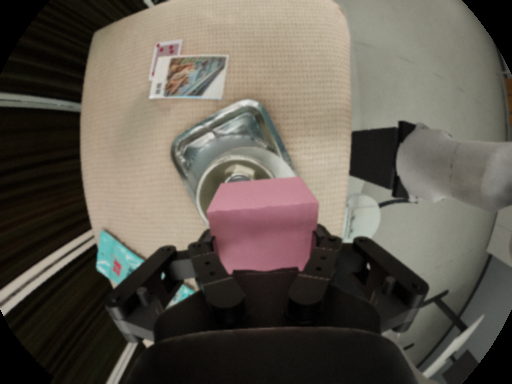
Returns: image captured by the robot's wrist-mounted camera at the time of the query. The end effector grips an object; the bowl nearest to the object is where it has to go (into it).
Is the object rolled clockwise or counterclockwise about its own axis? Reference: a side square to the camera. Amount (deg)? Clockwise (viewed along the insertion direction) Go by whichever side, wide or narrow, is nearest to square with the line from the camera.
0°
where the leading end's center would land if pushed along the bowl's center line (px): (259, 188)
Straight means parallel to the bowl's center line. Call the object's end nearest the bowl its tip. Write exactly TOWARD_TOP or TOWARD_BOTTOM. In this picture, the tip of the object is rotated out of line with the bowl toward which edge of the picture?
TOWARD_TOP
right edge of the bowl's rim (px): (277, 199)
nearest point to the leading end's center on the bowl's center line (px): (226, 230)
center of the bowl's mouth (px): (237, 199)
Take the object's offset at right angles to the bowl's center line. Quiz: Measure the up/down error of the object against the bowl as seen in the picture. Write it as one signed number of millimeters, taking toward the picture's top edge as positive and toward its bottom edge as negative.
+16.9 mm
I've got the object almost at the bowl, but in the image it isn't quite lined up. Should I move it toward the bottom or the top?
bottom
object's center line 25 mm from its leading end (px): (263, 229)
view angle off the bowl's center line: 16°
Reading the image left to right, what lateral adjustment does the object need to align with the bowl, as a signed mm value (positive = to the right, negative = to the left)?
-34.5 mm
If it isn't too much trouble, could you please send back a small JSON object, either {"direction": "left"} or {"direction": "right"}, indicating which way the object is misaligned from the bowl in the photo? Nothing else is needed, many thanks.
{"direction": "right"}
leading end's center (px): (262, 214)
